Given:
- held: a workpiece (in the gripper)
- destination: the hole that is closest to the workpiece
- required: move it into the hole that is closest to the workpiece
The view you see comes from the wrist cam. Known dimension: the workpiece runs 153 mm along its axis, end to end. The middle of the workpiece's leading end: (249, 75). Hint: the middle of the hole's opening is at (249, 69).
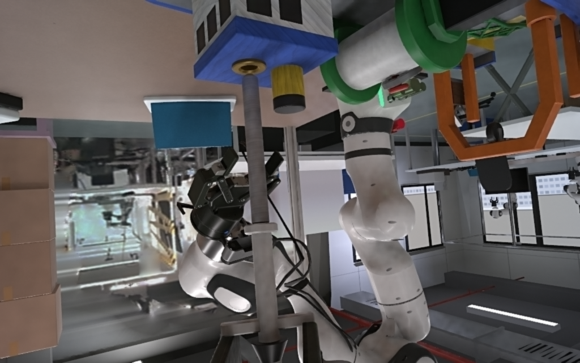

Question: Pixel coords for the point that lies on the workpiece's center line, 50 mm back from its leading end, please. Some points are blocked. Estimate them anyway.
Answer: (257, 176)
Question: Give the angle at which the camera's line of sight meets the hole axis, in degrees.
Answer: 69°
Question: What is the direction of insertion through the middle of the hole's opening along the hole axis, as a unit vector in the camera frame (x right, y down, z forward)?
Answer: [-0.08, -1.00, 0.06]
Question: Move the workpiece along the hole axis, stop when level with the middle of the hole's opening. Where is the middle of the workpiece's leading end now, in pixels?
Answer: (248, 66)
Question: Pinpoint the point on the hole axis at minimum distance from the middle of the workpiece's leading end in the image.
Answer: (249, 78)
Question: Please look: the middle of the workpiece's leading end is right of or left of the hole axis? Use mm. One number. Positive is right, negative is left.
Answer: -0.1
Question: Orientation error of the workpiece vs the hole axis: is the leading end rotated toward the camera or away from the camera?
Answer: Away
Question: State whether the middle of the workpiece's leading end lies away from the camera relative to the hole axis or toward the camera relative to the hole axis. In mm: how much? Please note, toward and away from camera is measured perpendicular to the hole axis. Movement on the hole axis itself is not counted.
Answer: Toward, 3.1 mm
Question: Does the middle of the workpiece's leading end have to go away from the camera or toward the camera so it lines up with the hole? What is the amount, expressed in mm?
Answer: Away, 3.1 mm
